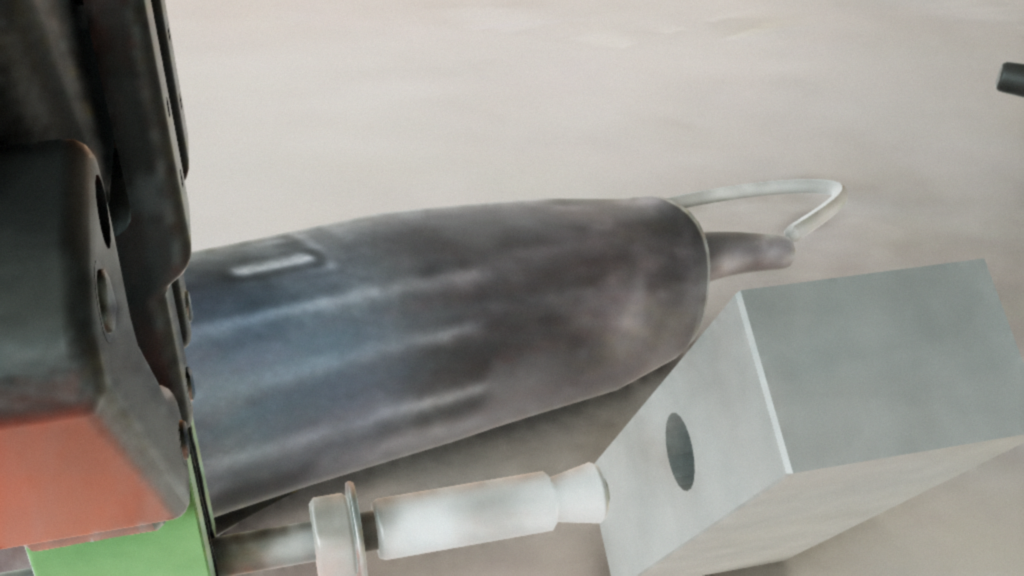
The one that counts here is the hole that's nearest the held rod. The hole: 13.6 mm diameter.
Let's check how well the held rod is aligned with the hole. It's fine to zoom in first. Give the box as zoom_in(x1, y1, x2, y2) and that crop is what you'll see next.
zoom_in(330, 116, 790, 576)
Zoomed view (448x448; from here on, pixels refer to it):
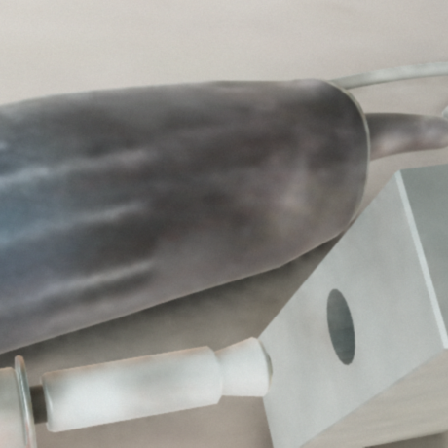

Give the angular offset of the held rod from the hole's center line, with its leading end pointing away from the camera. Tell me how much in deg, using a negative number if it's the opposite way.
0

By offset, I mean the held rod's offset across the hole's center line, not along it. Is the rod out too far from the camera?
No

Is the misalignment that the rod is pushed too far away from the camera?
No

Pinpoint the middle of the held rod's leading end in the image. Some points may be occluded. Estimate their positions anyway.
[268, 364]

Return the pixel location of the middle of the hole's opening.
[340, 326]

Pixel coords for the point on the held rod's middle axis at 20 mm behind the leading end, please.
[152, 384]

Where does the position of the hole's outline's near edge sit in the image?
[353, 324]

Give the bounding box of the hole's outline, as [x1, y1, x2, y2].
[326, 288, 355, 365]

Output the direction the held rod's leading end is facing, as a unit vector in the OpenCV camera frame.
[0.97, -0.13, 0.21]

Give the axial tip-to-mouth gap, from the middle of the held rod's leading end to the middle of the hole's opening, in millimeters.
16.3

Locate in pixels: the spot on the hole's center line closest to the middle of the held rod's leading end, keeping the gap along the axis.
[253, 340]

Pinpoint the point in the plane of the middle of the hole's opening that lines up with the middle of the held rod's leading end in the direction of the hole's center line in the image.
[359, 349]
